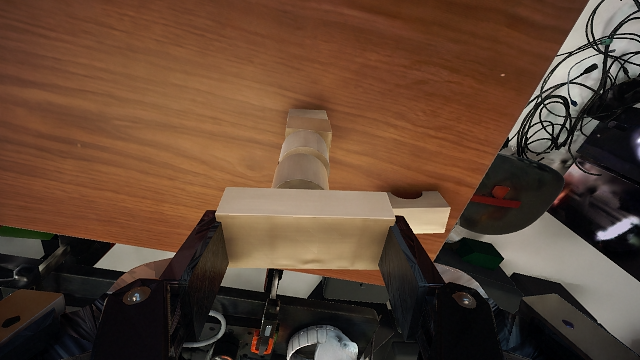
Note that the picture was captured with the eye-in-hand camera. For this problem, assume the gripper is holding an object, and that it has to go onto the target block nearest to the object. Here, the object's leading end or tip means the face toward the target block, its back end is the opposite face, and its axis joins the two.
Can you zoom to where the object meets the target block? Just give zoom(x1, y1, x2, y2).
zoom(180, 90, 390, 300)
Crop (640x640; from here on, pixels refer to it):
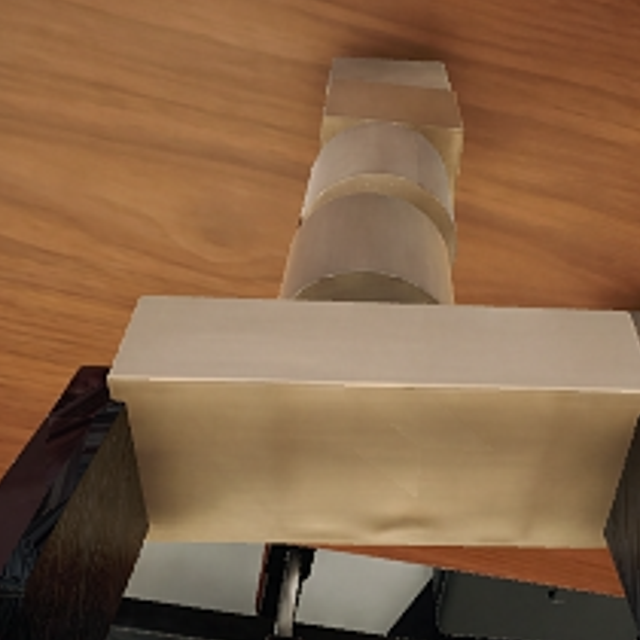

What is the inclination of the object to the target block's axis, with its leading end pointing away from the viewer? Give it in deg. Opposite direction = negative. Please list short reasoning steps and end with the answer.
Leading end at [385, 384]
10 mm back along its center line: [384, 441]
If it were straight, that would be at [384, 432]
The difference has a component of 9.5 px away from the viewer
At about 6.47 px/mm, that's 9.5 / 6.47 = 1.5 mm
Its back end leans asin(1.5 / 10) = 9° that way, so its leading end points toward the viewer
Answer: -9

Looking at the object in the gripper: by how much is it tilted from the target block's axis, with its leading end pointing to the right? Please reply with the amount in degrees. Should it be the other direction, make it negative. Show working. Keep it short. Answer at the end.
Leading end at [385, 384]
10 mm back along its center line: [384, 441]
If it were straight, that would be at [384, 432]
The difference has a component of 0.3 px to the right
At about 8.17 px/mm, that's 0.3 / 8.17 = 0.0 mm
Its back end leans asin(0.0 / 10) = 0° that way
Answer: 0

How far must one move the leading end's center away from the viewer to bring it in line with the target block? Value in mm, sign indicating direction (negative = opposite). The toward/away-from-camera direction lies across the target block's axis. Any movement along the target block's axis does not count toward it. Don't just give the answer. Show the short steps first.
Leading end at [385, 384], target block at [365, 356]
Gap along the axis ≈ 13.2 mm
Pushed straight on, it lands at [385, 331]
Its miss has a component of 25.2 px toward the viewer
Scale that way ≈ 5.72 px/mm
Offset = 25.2 / 5.72 = 4.4 mm
Answer: 4.4
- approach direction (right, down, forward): [-0.04, -0.47, 0.88]
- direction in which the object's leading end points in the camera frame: [-0.03, -0.60, 0.80]
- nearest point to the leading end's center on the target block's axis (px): [363, 411]
